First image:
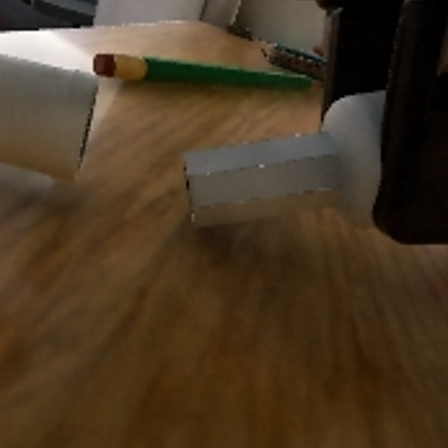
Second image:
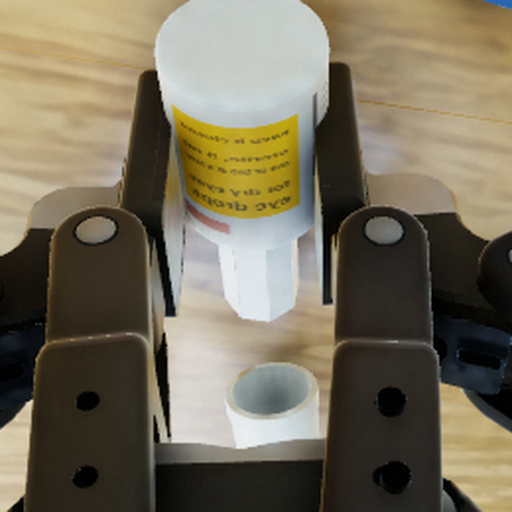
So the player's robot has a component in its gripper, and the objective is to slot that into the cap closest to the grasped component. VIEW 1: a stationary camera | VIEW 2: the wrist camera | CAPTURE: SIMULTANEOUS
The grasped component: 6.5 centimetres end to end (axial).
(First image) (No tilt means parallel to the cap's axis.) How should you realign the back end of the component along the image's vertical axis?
Tilt it down
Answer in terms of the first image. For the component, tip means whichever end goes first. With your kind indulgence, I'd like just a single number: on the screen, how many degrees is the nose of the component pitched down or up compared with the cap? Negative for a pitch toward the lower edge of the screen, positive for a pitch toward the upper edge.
-22°
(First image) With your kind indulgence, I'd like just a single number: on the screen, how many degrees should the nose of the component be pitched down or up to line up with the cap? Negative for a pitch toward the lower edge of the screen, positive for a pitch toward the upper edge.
+22°
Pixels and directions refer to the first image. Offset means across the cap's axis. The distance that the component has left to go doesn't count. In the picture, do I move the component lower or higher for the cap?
Move it higher in the picture.
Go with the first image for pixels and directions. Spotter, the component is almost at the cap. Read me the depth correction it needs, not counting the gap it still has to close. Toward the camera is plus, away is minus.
+1 mm
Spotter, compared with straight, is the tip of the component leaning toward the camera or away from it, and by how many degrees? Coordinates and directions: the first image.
Away from the camera, 9°
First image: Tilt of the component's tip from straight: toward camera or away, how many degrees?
Away, 9°
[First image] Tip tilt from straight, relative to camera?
9° away from the camera.
